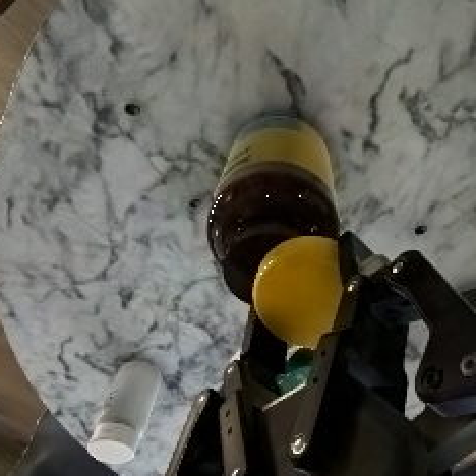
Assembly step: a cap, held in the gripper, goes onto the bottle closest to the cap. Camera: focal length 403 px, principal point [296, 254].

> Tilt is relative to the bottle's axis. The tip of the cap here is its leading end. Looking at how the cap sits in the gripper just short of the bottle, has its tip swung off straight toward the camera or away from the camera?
Its tip has swung 5° away from the camera.

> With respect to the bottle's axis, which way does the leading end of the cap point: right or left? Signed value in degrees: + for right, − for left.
7

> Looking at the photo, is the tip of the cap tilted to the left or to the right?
To the right.

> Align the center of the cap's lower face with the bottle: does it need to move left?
Yes

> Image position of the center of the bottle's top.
[270, 273]

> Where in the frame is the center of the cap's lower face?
[313, 287]

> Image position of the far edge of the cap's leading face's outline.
[310, 332]

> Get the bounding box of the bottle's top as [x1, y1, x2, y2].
[222, 232, 317, 309]

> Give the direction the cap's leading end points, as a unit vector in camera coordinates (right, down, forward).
[0.12, -0.48, 0.87]

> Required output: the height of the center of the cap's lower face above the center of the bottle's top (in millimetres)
12.0

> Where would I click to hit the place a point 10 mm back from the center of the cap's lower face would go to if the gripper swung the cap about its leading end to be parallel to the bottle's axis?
[314, 300]

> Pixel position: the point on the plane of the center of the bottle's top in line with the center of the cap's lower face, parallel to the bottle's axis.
[312, 272]
